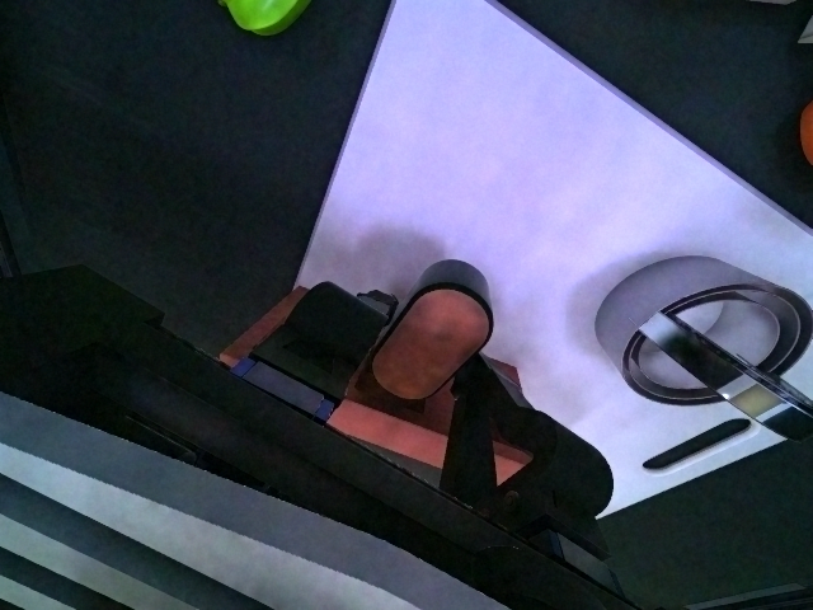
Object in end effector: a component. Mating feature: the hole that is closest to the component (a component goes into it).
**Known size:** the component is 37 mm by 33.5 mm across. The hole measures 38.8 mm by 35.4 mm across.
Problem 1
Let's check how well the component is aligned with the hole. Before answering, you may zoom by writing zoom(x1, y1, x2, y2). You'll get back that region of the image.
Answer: zoom(270, 230, 520, 480)
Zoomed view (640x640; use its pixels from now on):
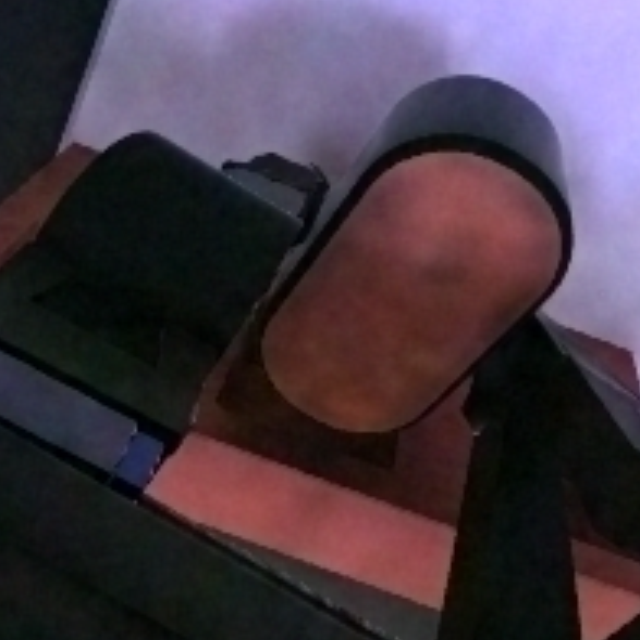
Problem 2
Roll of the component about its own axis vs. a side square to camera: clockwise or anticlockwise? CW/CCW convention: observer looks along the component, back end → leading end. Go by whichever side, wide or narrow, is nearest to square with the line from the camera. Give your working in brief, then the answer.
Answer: Across its leading end, its midline runs from (291, 344) to (351, 382)
Square to the camera, that would run from (294, 339) to (349, 387)
So it's rolled about 14° anticlockwise
Answer: anticlockwise
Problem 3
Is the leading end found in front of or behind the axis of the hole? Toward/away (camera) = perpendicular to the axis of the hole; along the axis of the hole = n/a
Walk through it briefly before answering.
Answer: Leading end at (321, 363), hole at (321, 377)
Gap along the axis ≈ 6.7 mm
Pushed straight in, it lands at (312, 383)
Its miss has a component of 9.5 px toward the viewer
Scale that way ≈ 3.33 px/mm
Offset = 9.5 / 3.33 = 2.9 mm
Answer: in front
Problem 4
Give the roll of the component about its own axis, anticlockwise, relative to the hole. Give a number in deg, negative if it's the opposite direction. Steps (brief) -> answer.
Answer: Across its leading end, its midline runs from (291, 344) to (351, 382)
Matched to the hole, that would run from (290, 345) to (352, 380)
So it's rolled about 3° clockwise
Answer: -3
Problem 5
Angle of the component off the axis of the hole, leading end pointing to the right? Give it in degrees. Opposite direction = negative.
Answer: -12
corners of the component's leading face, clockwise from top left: (310, 299), (366, 334), (334, 439), (267, 398)
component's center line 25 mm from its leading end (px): (384, 288)
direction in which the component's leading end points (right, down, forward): [-0.51, 0.71, 0.48]
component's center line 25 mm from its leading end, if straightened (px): (359, 278)
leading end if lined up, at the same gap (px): (330, 356)
